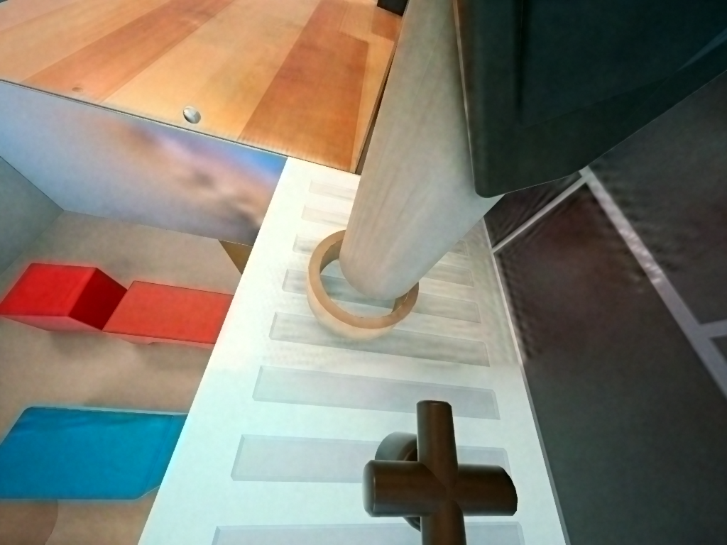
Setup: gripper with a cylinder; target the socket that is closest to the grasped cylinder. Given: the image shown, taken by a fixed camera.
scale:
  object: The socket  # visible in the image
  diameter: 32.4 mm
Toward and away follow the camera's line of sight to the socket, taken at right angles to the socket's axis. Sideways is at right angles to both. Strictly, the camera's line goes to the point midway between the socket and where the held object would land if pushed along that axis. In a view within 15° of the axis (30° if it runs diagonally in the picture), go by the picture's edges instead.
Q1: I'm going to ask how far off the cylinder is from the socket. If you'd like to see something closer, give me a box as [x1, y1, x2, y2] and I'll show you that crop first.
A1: [230, 70, 580, 420]
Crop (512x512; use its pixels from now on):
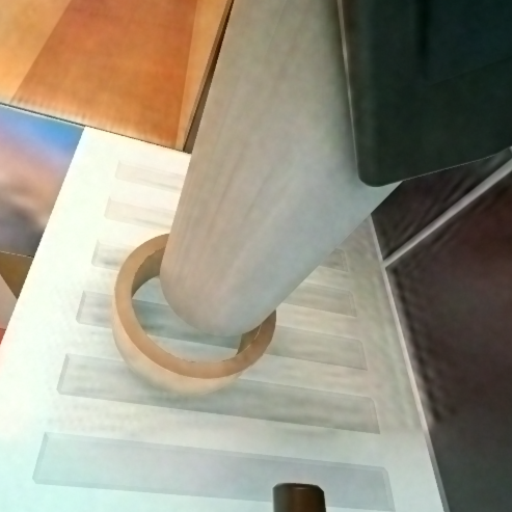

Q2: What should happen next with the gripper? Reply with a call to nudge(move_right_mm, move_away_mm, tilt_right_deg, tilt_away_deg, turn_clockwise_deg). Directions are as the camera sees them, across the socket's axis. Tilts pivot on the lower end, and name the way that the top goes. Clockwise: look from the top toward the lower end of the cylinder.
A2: nudge(-2.0, -5.4, 0, 1, 0)
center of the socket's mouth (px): (199, 297)
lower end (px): (218, 281)
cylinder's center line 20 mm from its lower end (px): (247, 229)
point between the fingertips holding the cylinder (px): (395, 74)
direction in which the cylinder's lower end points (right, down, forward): [-0.24, 0.47, 0.85]
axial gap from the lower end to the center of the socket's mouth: 1.9 mm
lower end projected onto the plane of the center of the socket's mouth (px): (215, 285)
